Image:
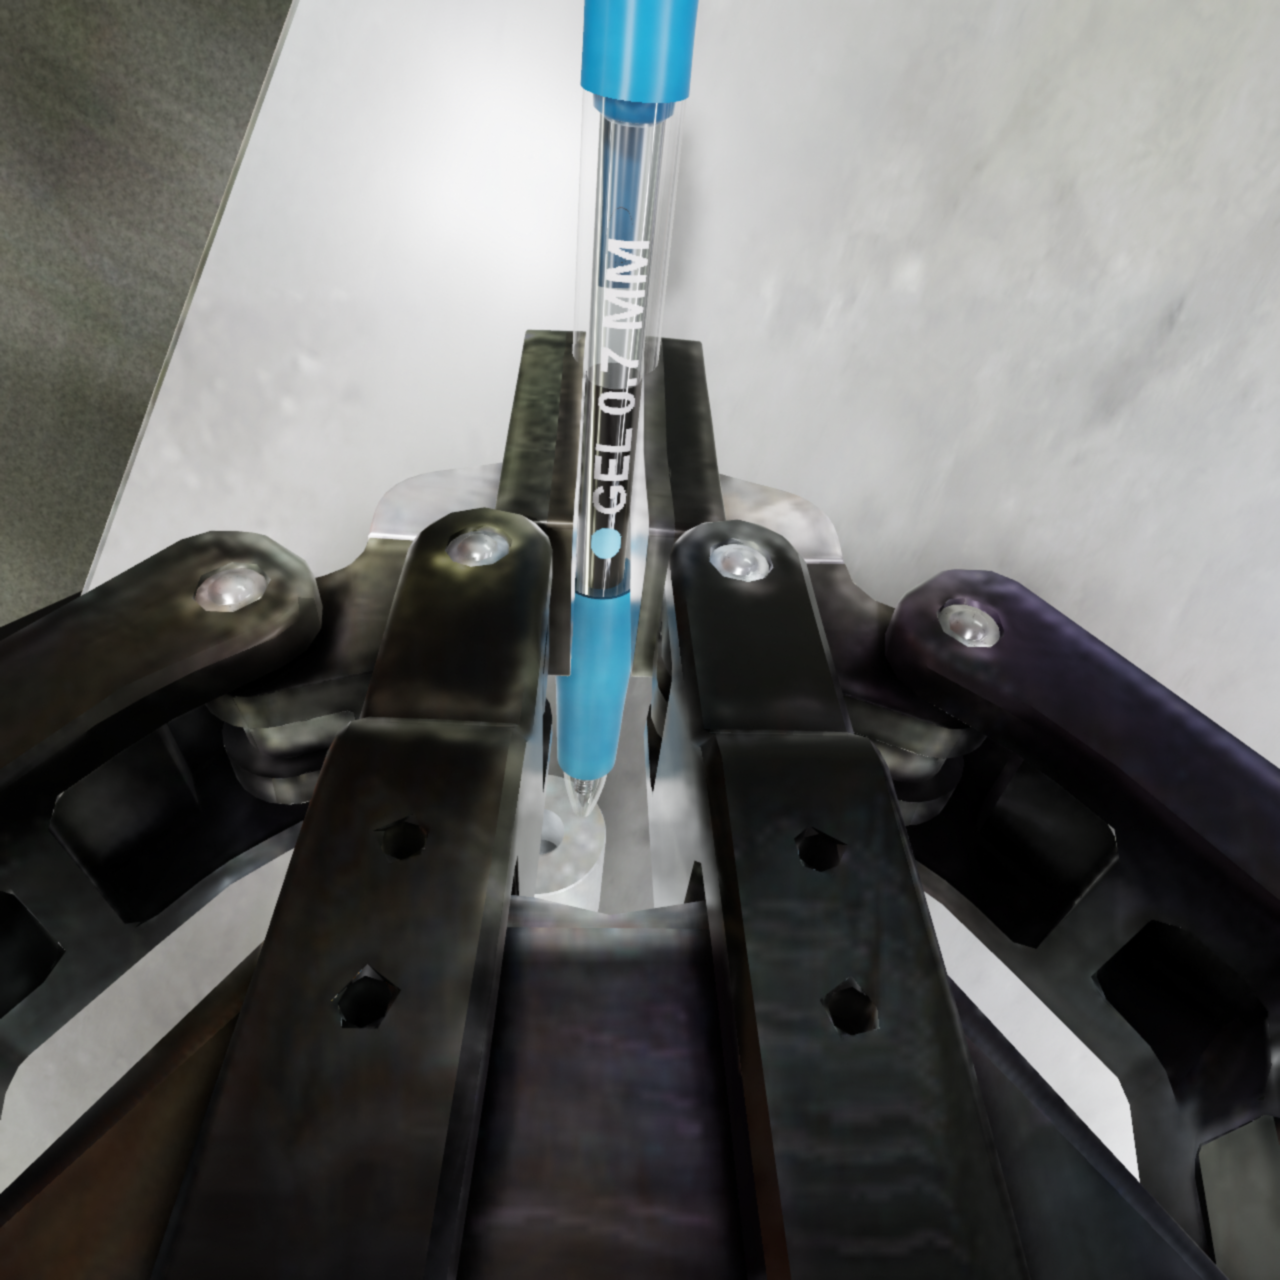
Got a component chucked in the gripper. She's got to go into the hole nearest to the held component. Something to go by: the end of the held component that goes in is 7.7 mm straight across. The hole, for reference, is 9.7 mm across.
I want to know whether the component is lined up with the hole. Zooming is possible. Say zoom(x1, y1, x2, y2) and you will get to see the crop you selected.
zoom(470, 670, 710, 910)
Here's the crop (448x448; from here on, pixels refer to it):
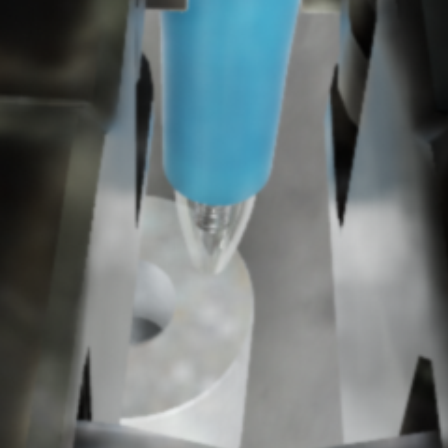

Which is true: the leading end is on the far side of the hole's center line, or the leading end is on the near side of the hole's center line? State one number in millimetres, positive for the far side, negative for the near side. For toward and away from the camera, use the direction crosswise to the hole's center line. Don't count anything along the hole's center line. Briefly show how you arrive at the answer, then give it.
Leading end at (210, 259), hole at (127, 300)
Gap along the axis ≈ 9.1 mm
Pushed straight in, it lands at (207, 305)
Its miss has a component of 4.3 px to the near side
Scale that way ≈ 8.95 px/mm
Offset = 4.3 / 8.95 = 0.5 mm
=> -0.5

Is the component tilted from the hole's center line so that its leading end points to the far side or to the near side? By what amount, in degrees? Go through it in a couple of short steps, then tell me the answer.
If it were straight, the component would be seen about 30° from end-on
It's seen about 36° from end-on
Its rear end leans 36 - 30 = 6° to the far side, so its leading end points to the near side
=> 6° to the near side

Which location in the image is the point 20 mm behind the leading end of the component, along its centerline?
(220, 123)

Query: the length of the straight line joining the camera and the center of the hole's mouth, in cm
17.1 cm

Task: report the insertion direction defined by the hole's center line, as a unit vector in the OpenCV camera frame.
[-0.08, 0.65, 0.76]

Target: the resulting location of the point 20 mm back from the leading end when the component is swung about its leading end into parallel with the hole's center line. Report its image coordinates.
(217, 144)
